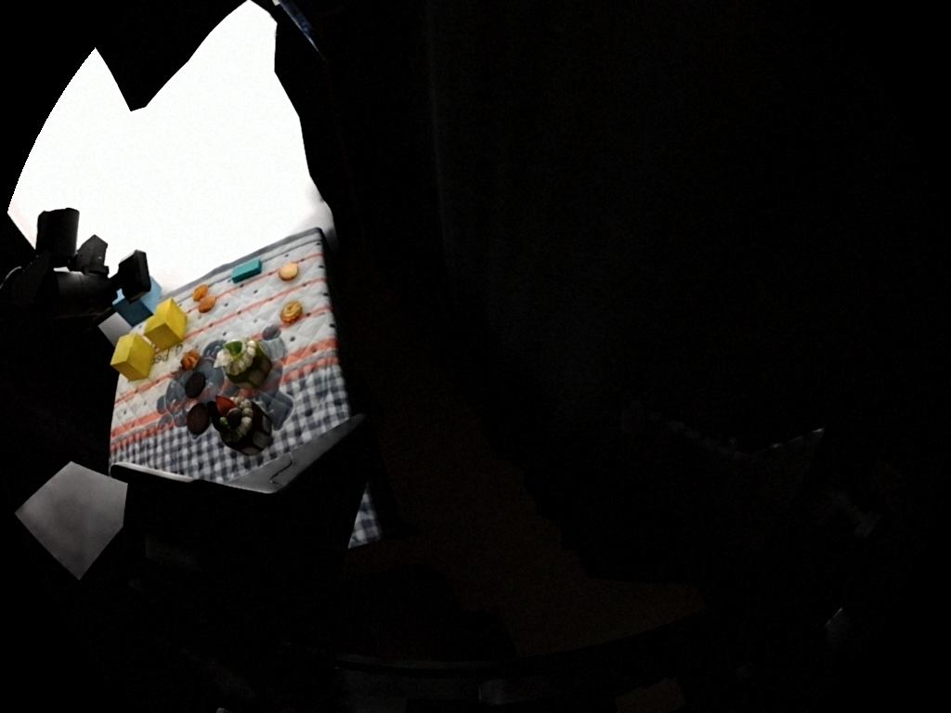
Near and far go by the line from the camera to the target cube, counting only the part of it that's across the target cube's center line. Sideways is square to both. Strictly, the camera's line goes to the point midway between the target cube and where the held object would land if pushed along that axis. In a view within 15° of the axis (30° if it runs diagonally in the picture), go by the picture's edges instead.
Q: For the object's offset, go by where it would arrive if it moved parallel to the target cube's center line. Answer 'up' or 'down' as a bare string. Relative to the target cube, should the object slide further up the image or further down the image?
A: up
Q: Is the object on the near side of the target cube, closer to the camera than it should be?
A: Yes
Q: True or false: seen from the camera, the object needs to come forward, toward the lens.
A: False
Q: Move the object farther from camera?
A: Yes
